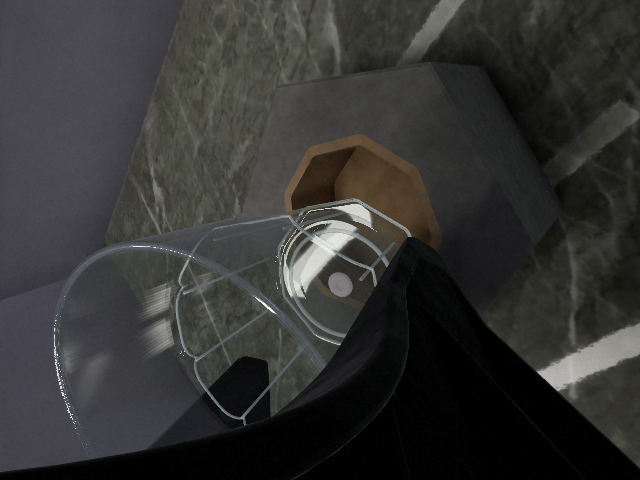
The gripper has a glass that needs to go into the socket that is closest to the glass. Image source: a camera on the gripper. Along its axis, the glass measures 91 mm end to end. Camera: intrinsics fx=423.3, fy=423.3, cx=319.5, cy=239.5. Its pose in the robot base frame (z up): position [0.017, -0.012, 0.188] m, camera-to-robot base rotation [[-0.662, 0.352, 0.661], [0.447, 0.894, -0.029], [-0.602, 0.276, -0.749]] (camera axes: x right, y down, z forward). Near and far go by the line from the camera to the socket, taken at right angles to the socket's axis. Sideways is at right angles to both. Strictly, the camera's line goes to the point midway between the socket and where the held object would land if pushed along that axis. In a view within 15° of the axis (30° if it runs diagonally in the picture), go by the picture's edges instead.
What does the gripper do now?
Swing the glass's tail end 5 degrees toward the top of the picture and 10 degrees away from the viewer, pivoting on its leading end. Move the glass 17.0 mm toward the top of the picture and 3.6 mm away from the viewer. Then slide it straight in.
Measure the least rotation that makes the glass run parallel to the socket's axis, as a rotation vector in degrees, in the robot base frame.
[5, 10, 0]
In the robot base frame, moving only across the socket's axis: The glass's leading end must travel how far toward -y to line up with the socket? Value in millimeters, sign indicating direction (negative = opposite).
16.8
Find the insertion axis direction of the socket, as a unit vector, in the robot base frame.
[0.00, 0.00, -1.00]
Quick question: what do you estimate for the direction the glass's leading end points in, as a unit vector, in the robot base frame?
[0.18, -0.08, -0.98]
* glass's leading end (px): (348, 277)
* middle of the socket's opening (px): (352, 228)
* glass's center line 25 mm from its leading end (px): (320, 303)
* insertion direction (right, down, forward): [0.60, -0.28, 0.75]
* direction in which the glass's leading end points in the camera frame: [0.43, -0.28, 0.86]
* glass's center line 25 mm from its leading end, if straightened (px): (308, 301)
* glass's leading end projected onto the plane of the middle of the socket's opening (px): (377, 259)
